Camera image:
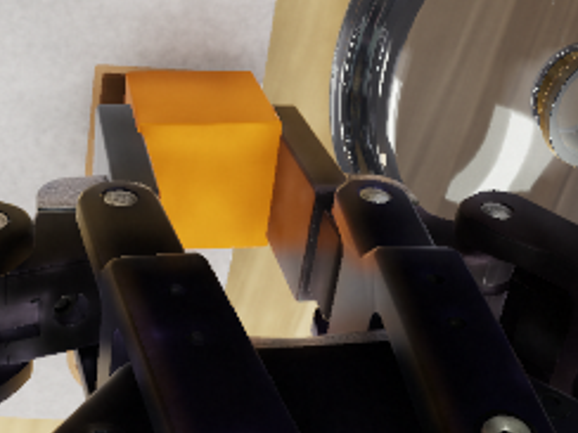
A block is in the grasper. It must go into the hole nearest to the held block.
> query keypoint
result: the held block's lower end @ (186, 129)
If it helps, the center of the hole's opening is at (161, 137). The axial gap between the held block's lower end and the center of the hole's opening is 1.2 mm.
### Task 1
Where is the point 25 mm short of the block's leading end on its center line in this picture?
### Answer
(206, 187)
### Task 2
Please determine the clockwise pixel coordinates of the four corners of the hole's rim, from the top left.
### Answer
(102, 72), (234, 80), (215, 197), (90, 192)
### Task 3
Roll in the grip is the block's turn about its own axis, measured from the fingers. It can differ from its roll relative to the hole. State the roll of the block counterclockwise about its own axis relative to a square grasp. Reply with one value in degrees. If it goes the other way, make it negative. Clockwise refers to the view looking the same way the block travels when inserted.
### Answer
2
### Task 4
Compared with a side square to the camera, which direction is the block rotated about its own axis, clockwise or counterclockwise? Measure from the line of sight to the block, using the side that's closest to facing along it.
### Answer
Clockwise
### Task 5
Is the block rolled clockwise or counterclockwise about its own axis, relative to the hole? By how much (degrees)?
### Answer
Counterclockwise, 4°
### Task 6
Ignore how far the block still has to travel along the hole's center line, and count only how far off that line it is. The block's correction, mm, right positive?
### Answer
-5.4 mm
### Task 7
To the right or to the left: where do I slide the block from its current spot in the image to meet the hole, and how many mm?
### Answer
To the left, 5.4 mm
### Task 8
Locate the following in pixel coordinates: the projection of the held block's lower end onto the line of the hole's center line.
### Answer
(162, 140)
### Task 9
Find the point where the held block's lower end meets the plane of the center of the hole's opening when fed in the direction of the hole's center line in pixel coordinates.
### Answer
(185, 126)
